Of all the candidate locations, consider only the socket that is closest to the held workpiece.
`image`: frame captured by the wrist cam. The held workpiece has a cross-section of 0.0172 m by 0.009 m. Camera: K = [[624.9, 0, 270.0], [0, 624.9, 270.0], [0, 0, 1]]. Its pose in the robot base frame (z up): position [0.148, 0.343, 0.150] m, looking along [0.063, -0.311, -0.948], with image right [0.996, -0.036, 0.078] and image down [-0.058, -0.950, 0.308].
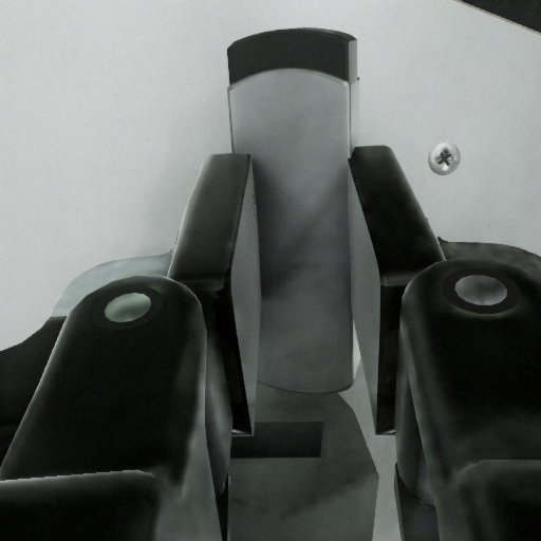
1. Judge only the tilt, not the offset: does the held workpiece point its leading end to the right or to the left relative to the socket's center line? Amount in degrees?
right, 5 degrees
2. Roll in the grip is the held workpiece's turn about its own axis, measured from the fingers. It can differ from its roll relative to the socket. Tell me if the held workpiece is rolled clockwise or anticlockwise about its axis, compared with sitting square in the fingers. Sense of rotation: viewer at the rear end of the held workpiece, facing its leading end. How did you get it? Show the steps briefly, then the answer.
Across its leading end, its midline runs from [263, 376] to [351, 384]
Square in the fingers, that would run from [261, 381] to [351, 378]
So it's rolled about 14° clockwise
Answer: clockwise
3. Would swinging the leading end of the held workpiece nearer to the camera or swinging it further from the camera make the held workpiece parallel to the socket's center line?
nearer
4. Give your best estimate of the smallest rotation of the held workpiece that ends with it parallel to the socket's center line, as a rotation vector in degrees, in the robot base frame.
[-3, 0, -6]
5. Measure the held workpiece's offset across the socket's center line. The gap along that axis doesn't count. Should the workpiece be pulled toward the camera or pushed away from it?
pulled
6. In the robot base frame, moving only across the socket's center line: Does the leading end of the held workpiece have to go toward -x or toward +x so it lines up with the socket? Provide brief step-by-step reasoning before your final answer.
Move to the right ≈ -5.3 mm, along [0.99, -0.07, 0.13]
Move further from the camera ≈ -11.1 mm, along [0.13, -0.01, -0.99]
x: -5.3 × 0.99 + -11.1 × 0.13 = -6.7 mm
Answer: -x
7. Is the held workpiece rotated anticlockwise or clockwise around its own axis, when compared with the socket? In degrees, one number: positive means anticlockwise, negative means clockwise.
-20
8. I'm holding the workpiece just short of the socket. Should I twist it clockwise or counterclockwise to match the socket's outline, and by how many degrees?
Counterclockwise, 20 degrees.
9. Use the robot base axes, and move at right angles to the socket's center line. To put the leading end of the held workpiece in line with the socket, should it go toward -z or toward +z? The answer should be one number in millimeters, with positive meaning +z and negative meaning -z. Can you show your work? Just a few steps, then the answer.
Move to the right ≈ -5.3 mm, along [0.99, -0.07, 0.13]
Move further from the camera ≈ -11.1 mm, along [0.13, -0.01, -0.99]
z: -5.3 × 0.13 + -11.1 × -0.99 = 10.3 mm
Answer: +10.3
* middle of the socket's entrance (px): [270, 439]
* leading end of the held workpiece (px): [306, 380]
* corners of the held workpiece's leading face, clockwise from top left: [270, 363], [355, 370], [346, 399], [256, 390]
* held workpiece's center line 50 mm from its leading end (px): [293, 69]
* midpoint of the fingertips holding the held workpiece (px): [299, 210]
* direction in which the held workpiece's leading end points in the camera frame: [0.06, 0.93, 0.36]
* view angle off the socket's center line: 57 degrees
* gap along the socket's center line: 4.6 mm
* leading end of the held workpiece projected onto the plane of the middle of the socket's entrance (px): [305, 404]
